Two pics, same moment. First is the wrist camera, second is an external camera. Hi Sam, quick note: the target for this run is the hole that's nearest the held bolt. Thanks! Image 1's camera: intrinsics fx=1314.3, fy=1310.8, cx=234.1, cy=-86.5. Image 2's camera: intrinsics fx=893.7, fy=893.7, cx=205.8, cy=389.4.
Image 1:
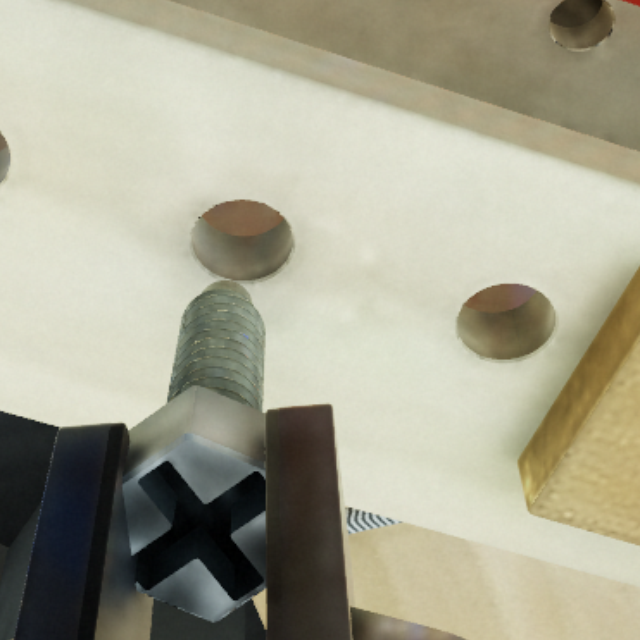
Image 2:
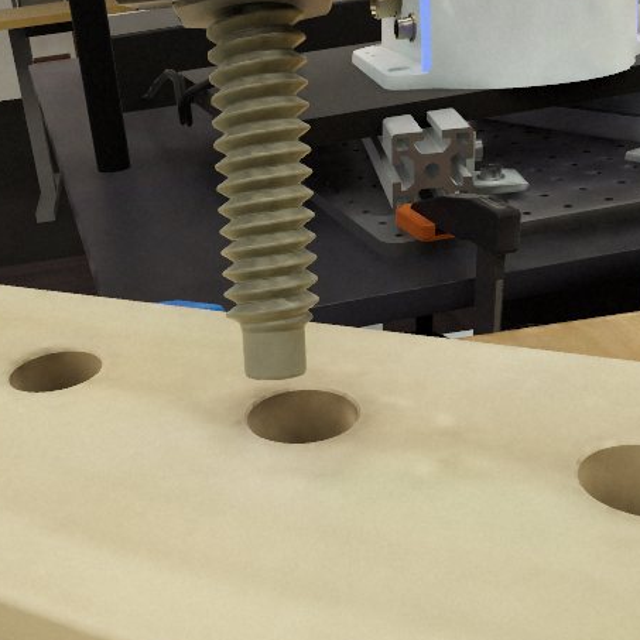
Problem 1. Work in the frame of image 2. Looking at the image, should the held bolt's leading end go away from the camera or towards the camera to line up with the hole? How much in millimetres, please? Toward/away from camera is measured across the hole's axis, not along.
Away, 3.9 mm

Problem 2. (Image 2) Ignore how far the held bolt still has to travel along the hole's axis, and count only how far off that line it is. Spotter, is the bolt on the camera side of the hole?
Yes

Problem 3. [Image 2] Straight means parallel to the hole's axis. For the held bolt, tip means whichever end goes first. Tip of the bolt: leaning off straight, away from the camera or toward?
Toward

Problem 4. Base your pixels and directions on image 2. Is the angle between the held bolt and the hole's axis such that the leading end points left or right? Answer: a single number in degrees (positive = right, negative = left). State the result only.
-1

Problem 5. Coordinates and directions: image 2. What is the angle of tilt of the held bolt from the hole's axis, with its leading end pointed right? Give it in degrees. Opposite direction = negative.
-1
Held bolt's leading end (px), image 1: (225, 304)
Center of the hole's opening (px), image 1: (242, 242)
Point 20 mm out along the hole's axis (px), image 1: (239, 346)
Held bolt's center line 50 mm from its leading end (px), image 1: (202, 523)
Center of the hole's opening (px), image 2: (301, 413)
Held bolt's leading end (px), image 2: (275, 375)
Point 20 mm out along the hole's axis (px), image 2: (290, 263)
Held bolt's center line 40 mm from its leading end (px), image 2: (254, 21)
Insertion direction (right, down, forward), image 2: [0.12, 0.88, 0.46]
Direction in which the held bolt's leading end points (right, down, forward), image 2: [0.07, 0.98, 0.17]
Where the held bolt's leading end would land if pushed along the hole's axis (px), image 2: (280, 430)
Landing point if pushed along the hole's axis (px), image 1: (227, 266)
